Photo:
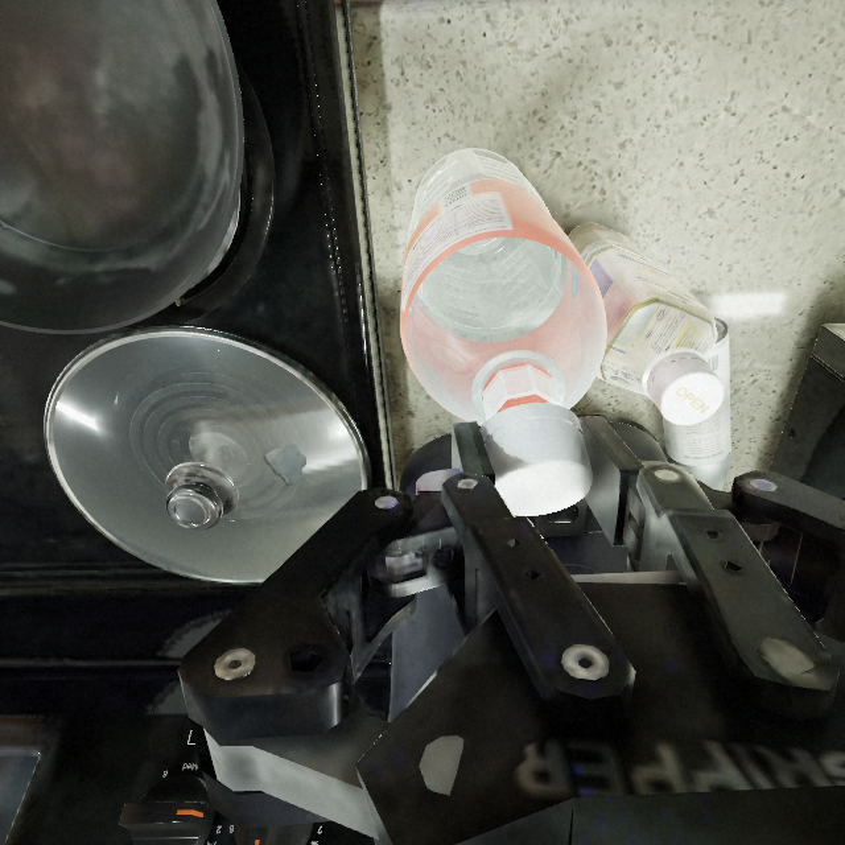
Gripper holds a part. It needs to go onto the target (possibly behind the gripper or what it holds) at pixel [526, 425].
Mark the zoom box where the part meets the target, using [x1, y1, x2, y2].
[440, 330, 650, 540]
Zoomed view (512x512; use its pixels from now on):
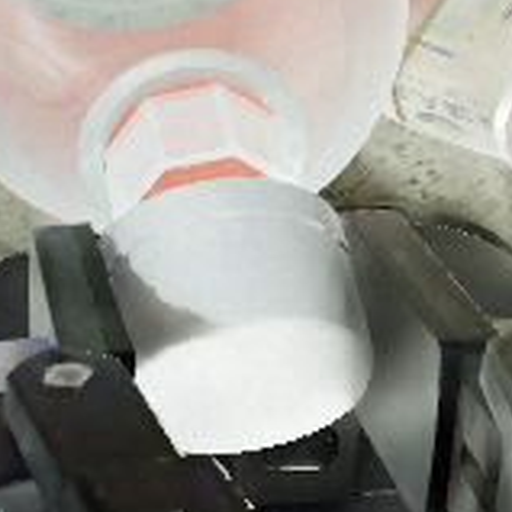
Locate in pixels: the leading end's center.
[213, 253]
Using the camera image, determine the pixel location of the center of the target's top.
[210, 231]
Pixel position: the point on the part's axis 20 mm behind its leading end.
[244, 394]
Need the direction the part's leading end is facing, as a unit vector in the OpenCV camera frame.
[-0.06, -0.80, 0.60]
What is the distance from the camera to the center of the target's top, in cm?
18.1 cm
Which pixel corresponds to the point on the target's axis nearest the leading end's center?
[220, 271]
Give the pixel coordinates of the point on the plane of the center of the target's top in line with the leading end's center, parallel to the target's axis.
[204, 214]
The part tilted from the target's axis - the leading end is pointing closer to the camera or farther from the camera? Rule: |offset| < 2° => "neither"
closer
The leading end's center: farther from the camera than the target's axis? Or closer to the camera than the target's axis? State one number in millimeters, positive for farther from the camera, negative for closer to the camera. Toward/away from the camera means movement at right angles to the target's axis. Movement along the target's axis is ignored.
-2.9
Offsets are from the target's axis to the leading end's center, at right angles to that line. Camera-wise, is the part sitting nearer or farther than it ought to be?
nearer
